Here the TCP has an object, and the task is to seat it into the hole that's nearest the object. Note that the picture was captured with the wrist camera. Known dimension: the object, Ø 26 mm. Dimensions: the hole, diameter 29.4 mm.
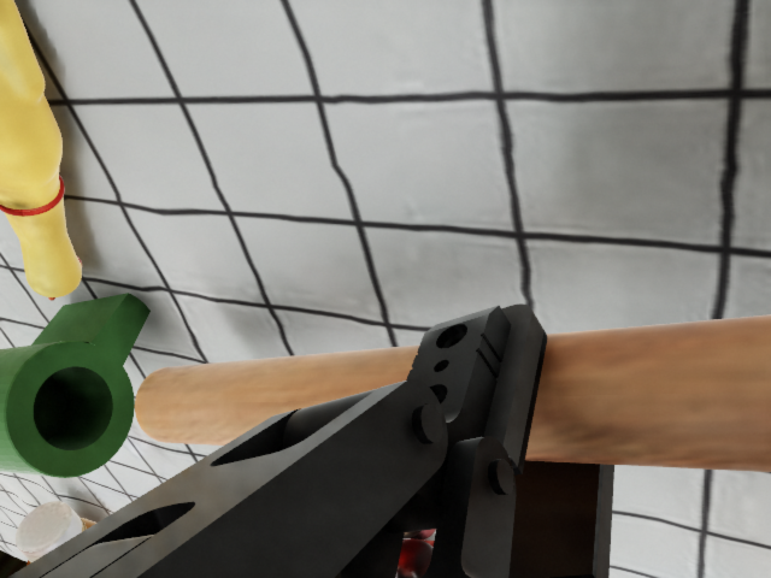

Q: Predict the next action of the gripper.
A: Tilt the object's tail end 6° away from the camera, pivoting on its leading end. Shift the object 17.4 mm towards the camera. Then slide it straight in.

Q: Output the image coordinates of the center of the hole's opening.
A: [74, 408]

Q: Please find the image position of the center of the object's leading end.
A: [168, 404]

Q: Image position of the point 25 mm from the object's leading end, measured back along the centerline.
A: [207, 403]

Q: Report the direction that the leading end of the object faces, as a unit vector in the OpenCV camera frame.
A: [-0.71, 0.12, 0.70]

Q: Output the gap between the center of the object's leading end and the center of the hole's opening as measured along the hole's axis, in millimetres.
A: 31.1

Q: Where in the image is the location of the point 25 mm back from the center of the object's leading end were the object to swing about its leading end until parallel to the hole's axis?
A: [214, 403]

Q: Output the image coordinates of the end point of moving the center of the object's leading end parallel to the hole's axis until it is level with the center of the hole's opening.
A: [119, 405]

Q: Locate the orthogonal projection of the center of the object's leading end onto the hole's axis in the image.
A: [123, 407]
